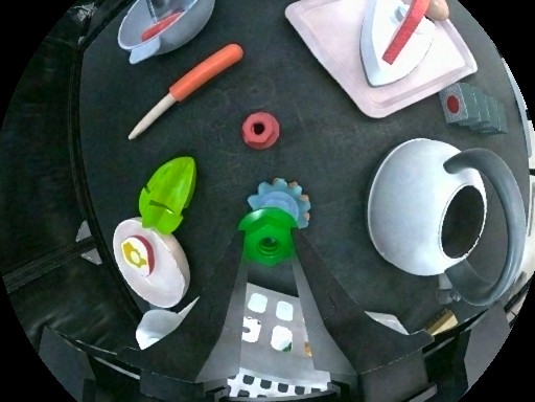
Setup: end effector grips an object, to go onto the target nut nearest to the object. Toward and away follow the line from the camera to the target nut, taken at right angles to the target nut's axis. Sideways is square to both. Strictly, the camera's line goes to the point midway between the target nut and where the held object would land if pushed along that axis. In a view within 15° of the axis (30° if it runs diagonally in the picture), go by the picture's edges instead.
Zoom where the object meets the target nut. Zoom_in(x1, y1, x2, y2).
zoom_in(200, 180, 320, 300)
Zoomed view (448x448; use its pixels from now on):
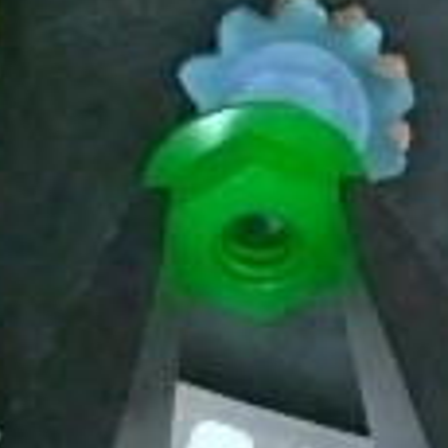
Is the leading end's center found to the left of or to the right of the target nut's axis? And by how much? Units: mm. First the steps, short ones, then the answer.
Leading end at [256, 199], target nut at [284, 132]
Gap along the axis ≈ 37.1 mm
Pushed straight on, it lands at [285, 135]
Its miss has a component of 2.1 px to the right
Scale that way ≈ 5.0 px/mm
Offset = 2.1 / 5.0 = 0.4 mm
Final answer: Right, 0.4 mm
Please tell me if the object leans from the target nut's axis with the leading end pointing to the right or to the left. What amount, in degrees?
Left, 16°
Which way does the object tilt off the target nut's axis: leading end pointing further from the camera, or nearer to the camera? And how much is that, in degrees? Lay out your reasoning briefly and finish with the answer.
Leading end at [256, 199]
10 mm back along its center line: [258, 241]
If it were straight, that would be at [244, 224]
The difference has a component of 10.8 px further from the camera
At about 6.55 px/mm, that's 10.8 / 6.55 = 1.6 mm
Its tail end leans asin(1.6 / 10) = 9° that way, so its leading end points nearer to the camera
Final answer: Nearer, 9°
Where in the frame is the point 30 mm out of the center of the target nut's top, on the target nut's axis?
[261, 181]
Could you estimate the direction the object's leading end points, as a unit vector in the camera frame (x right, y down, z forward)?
[-0.03, -0.44, 0.90]
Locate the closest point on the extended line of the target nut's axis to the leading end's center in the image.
[254, 196]
